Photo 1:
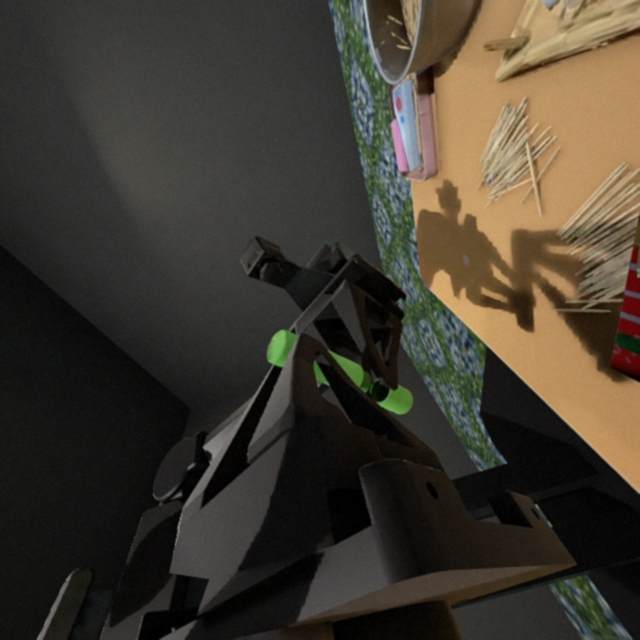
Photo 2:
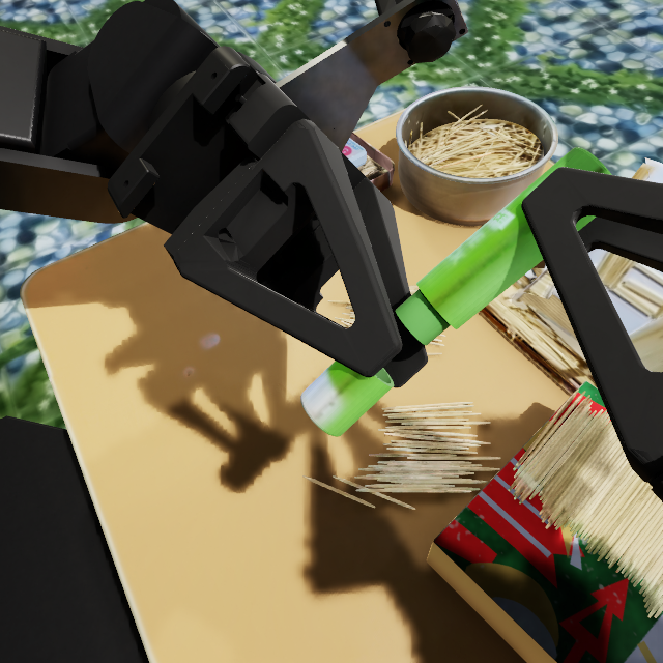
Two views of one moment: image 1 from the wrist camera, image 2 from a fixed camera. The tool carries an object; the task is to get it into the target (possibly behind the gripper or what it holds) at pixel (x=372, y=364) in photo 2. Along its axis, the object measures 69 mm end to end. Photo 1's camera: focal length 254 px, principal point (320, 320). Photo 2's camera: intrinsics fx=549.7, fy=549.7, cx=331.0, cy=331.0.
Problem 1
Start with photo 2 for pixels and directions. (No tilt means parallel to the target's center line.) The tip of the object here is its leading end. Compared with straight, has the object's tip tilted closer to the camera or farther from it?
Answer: Farther from the camera.
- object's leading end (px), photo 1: (362, 382)
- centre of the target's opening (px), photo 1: (380, 390)
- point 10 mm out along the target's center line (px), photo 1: (370, 385)
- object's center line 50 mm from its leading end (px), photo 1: (303, 357)
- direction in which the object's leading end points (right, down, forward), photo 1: [0.75, 0.41, 0.52]
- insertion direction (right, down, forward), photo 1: [0.77, 0.45, 0.46]
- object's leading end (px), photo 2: (410, 327)
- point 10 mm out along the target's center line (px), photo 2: (395, 343)
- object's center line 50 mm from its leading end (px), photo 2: (542, 216)
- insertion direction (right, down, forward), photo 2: [-0.69, 0.69, 0.22]
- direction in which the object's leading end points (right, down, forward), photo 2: [-0.73, 0.64, 0.25]
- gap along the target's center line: 17.1 mm
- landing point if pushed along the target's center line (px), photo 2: (372, 364)
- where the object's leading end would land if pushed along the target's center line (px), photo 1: (379, 391)
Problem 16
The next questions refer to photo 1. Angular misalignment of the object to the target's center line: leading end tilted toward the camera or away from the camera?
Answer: away
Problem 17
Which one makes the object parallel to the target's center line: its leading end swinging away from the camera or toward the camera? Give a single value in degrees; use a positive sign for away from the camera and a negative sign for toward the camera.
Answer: -4
